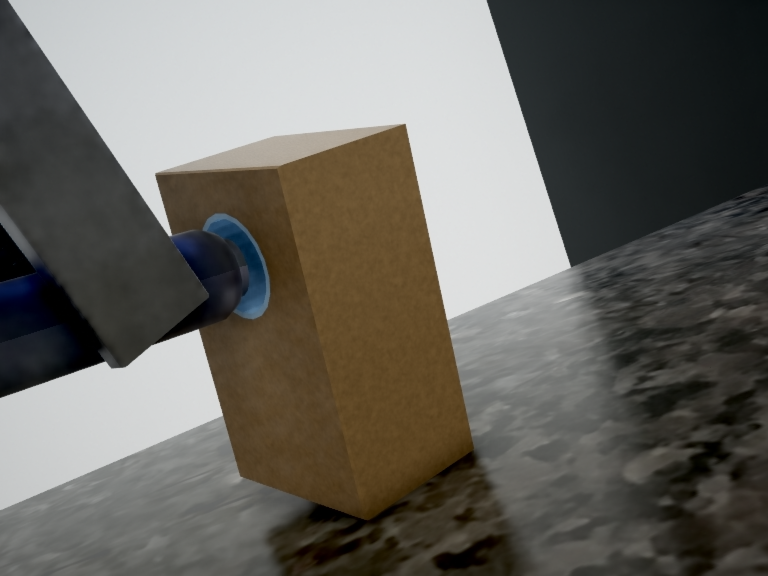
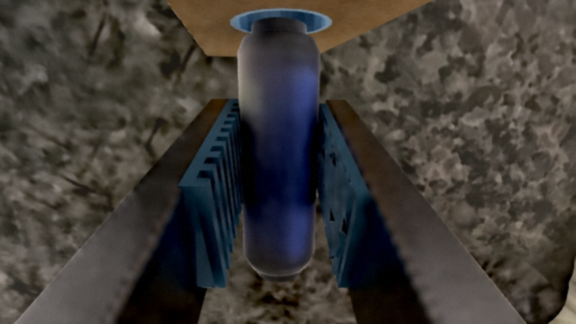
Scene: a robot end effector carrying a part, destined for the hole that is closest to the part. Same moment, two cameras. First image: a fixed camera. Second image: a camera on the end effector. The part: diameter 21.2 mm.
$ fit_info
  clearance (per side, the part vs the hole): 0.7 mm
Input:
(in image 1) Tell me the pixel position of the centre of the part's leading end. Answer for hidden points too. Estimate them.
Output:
(231, 268)
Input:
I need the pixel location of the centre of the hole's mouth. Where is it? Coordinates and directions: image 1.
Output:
(234, 266)
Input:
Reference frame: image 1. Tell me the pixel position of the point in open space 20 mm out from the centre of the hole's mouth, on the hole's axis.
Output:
(159, 296)
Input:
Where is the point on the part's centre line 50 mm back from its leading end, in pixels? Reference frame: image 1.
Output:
(18, 334)
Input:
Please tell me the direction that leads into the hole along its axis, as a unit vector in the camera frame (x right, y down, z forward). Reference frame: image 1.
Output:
[0.71, -0.34, 0.62]
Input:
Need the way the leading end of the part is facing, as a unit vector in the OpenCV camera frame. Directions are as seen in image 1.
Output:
[0.74, -0.27, 0.62]
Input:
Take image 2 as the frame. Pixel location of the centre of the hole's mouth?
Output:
(281, 24)
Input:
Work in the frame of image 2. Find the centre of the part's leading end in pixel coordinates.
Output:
(279, 27)
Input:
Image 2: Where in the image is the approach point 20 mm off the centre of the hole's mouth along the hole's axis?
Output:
(282, 105)
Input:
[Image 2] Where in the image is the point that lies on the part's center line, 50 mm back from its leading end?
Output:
(279, 212)
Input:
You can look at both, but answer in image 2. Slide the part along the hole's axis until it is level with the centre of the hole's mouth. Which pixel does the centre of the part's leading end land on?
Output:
(279, 24)
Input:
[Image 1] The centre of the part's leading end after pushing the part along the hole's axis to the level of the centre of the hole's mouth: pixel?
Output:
(233, 267)
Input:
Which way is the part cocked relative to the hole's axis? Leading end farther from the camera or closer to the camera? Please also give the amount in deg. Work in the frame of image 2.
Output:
Farther, 4°
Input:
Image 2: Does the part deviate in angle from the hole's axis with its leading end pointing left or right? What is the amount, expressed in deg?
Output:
Right, 1°
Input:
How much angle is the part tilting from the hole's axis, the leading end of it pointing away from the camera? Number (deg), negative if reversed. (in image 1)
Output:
-1
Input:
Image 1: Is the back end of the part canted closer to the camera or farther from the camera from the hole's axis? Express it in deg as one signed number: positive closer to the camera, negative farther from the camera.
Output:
-1
